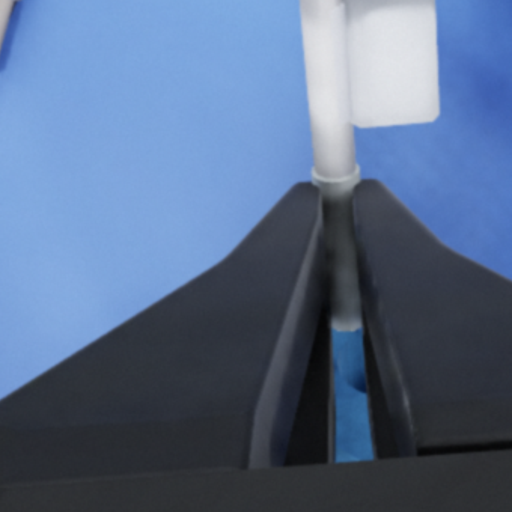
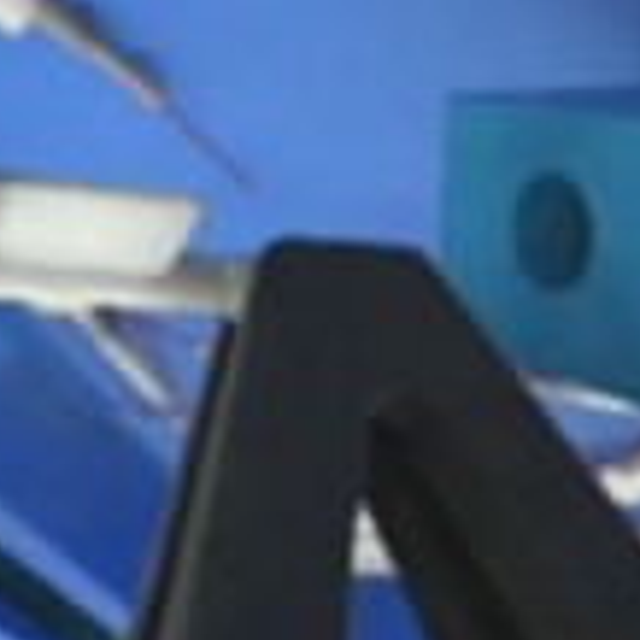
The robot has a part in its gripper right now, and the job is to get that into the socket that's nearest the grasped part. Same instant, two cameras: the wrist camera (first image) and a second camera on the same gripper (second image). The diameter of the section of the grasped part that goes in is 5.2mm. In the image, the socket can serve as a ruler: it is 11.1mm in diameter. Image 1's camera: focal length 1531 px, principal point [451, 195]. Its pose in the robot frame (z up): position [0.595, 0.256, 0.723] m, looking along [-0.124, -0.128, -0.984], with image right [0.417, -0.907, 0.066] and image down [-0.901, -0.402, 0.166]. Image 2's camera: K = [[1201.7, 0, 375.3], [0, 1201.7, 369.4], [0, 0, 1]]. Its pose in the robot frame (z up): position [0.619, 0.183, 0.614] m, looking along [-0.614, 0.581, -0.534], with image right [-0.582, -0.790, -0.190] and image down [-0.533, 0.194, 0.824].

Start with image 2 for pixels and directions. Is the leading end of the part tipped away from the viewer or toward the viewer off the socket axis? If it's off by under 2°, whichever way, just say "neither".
Toward

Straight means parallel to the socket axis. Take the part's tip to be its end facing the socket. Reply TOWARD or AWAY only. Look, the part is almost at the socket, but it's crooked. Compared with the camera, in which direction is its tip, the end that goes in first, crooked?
TOWARD

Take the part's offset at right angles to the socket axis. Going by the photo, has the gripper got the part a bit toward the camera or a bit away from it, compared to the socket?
A bit away from the camera, 2 mm.

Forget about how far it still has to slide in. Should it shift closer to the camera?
Yes

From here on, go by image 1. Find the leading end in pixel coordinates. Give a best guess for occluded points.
[347, 319]

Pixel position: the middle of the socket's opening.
[383, 359]

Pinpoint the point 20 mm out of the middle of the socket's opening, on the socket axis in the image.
[377, 246]

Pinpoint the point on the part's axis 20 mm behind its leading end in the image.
[336, 170]

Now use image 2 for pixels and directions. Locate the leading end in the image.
[440, 301]

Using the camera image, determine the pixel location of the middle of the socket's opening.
[551, 231]

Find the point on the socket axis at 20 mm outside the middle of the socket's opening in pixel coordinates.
[367, 254]

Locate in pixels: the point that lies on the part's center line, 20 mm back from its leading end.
[223, 283]

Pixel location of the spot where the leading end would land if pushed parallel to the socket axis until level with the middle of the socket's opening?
[542, 285]

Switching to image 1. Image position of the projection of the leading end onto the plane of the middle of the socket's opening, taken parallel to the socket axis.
[352, 384]

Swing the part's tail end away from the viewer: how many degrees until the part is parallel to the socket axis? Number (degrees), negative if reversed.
-13

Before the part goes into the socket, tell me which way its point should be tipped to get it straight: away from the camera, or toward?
Away
